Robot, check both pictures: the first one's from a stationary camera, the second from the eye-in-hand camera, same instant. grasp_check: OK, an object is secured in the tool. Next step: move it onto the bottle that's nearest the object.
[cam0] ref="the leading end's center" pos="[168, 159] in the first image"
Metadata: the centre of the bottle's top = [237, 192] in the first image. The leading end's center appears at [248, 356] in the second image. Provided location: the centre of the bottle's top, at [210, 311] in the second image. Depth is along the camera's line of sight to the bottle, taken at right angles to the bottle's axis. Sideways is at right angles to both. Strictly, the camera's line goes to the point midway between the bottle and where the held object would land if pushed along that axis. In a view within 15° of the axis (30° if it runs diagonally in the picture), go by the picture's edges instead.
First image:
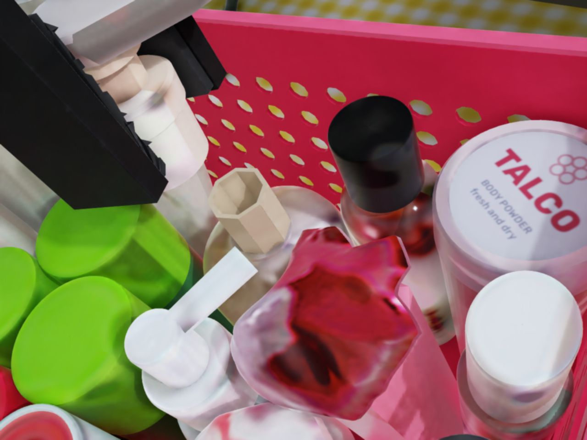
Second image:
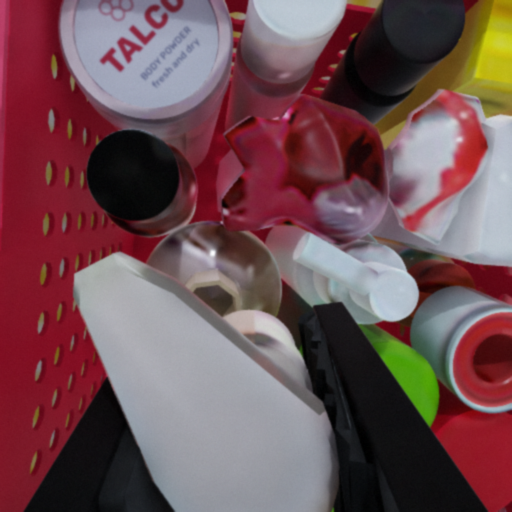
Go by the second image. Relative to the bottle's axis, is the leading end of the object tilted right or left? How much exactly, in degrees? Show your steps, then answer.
Leading end at [248, 356]
30 mm back along its center line: [251, 419]
If it were straight, that would be at [266, 415]
The difference has a component of 14.8 px left
At about 5.69 px/mm, that's 14.8 / 5.69 = 2.6 mm
Its rear end leans asin(2.6 / 30) = 5° that way, so its leading end points right
=> Right, 5°

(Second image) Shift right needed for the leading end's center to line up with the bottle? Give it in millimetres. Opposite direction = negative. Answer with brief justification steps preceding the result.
Leading end at [248, 356], bottle at [210, 311]
Gap along the axis ≈ 27.2 mm
Pushed straight on, it lands at [239, 325]
Its miss has a component of 26.1 px right
Scale that way ≈ 3.28 px/mm
Offset = 26.1 / 3.28 = 8.0 mm
=> -8.0

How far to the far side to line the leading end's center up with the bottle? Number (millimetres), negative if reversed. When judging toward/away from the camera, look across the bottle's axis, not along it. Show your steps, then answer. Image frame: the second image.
The second image: leading end at [248, 356], bottle at [210, 311]
The first image: leading end at [168, 159], bottle at [237, 192]
Let g be the gap along the axis, d the offset away from the second image's camera, and s the offset to the right in the second image
s ≈ 8.0 mm
In the second image it looks 11.7 mm out along the axis: 0.24 g + 0.96 d - 0.12 s = 11.7
In the first image it looks 17.8 mm out along the axis: 0.69 g + 0.5 d - 0.52 s = 17.8
Solving: g = 27.2 mm, d = 6.4 mm
=> -6.4

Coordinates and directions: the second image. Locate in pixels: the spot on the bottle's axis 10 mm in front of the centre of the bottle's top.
[210, 319]

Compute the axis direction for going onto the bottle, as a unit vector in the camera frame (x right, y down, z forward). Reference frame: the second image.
[-0.12, -0.12, 0.99]

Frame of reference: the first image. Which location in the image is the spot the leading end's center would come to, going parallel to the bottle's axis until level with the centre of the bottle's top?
[212, 214]

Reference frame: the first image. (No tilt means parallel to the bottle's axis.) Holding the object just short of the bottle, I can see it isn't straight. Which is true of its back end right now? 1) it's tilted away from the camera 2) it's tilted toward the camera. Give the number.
1

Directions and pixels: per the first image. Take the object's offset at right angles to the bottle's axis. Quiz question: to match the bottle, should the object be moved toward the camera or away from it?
Away from it

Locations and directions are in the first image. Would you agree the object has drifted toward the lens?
Yes
